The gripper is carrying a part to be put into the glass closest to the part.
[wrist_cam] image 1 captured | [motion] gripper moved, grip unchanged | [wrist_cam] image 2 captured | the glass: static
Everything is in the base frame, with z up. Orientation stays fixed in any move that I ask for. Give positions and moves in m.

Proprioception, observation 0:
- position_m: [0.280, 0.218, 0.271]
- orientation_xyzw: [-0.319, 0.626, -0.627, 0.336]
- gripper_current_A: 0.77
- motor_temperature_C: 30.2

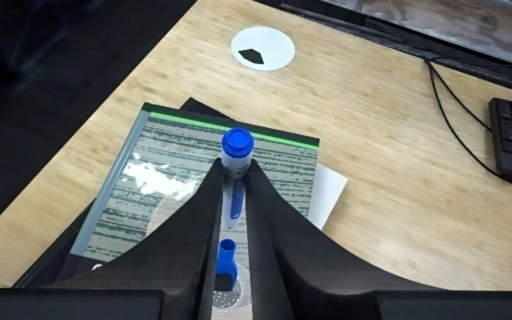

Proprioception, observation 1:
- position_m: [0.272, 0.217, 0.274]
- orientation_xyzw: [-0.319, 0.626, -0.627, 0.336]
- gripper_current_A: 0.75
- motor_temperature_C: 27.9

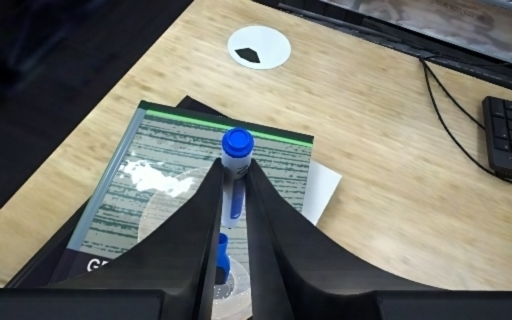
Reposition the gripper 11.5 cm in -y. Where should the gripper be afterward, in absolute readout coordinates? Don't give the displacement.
[0.272, 0.102, 0.274]

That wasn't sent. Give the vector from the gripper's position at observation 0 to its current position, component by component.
[-0.008, -0.001, 0.003]
